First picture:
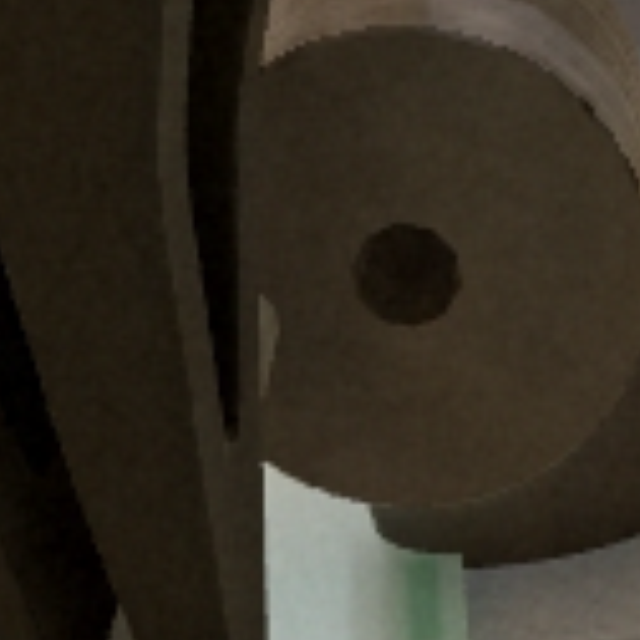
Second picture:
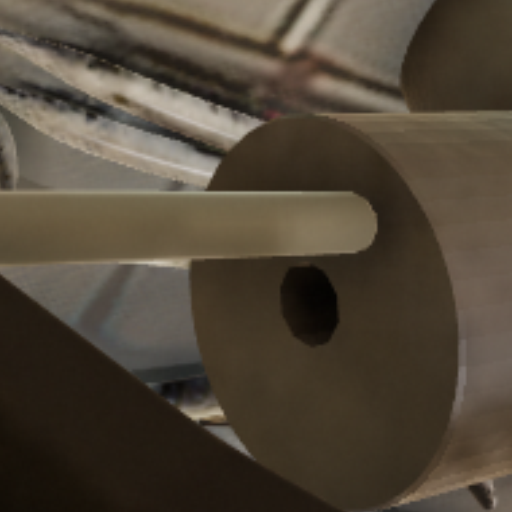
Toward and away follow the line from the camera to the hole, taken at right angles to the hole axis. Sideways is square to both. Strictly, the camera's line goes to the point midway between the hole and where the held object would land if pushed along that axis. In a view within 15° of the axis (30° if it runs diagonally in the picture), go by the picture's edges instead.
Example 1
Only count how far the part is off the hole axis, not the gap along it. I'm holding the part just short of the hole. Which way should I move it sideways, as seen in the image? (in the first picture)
Right.

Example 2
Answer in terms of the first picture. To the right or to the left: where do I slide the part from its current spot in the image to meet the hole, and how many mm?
To the right, 10 mm

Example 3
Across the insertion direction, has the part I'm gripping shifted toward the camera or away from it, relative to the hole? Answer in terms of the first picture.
It has shifted away from the camera.

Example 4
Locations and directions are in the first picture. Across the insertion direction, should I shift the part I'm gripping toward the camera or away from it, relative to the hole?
I should shift it toward the camera.

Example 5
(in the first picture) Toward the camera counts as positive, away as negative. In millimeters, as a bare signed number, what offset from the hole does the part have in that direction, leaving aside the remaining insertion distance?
-6
